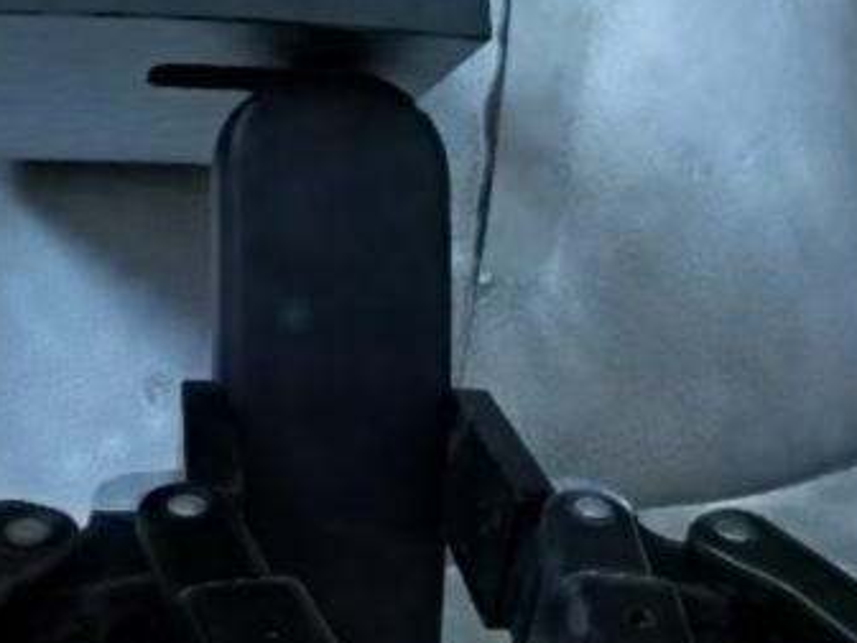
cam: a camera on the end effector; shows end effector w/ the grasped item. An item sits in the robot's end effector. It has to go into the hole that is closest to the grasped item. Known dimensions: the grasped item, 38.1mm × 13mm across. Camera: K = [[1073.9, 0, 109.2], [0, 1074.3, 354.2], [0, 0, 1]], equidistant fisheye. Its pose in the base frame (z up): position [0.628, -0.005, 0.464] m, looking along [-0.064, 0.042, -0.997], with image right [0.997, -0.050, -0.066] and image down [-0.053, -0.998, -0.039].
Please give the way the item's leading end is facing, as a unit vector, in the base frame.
[0.06, 1.00, 0.05]
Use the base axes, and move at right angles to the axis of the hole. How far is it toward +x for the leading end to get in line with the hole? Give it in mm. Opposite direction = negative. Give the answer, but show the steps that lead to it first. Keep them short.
Move to the right ≈ -10.7 mm, along [0.99, -0.07, 0.11]
Move further from the camera ≈ 5.6 mm, along [0.11, -0.01, -0.99]
x: -10.7 × 0.99 + 5.6 × 0.11 = -10.0 mm
So: -10.0
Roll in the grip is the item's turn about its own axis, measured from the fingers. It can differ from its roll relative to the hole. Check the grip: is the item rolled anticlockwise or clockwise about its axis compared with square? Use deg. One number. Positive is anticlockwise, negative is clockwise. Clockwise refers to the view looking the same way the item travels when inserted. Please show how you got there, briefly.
Across its leading end, its midline runs from (273, 70) to (382, 77)
Square in the fingers, that would run from (272, 72) to (384, 75)
So it's rolled about 6° clockwise
So: -6
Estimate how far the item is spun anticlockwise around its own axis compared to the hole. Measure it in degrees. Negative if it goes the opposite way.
-3
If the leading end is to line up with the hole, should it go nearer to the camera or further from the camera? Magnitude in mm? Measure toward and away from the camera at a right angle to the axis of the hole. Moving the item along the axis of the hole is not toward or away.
further, 5.6 mm
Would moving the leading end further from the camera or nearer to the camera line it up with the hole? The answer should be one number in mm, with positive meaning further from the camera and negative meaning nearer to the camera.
5.6
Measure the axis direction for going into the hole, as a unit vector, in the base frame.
[0.07, 1.00, 0.00]
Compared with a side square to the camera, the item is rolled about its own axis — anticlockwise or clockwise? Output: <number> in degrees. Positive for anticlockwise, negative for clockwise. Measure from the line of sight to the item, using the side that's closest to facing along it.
-17
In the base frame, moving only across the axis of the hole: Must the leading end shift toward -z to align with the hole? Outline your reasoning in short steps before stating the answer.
Move to the right ≈ -10.7 mm, along [0.99, -0.07, 0.11]
Move further from the camera ≈ 5.6 mm, along [0.11, -0.01, -0.99]
z: -10.7 × 0.11 + 5.6 × -0.99 = -6.7 mm
So: yes
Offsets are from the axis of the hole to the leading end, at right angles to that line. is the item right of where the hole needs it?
yes
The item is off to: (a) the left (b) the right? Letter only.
b
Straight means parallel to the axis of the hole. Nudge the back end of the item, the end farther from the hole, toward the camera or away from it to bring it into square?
Toward the camera
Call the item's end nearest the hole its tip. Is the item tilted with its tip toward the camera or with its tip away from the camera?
It's tilted 3° with its tip toward the camera.
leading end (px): (328, 73)
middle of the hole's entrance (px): (263, 80)
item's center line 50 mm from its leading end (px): (331, 386)
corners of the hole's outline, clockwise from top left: (150, 62), (387, 75), (364, 97), (144, 86)
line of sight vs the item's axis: 76°
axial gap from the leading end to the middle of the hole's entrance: 0.7 mm
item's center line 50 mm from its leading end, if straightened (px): (331, 386)
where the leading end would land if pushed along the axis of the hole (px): (328, 69)
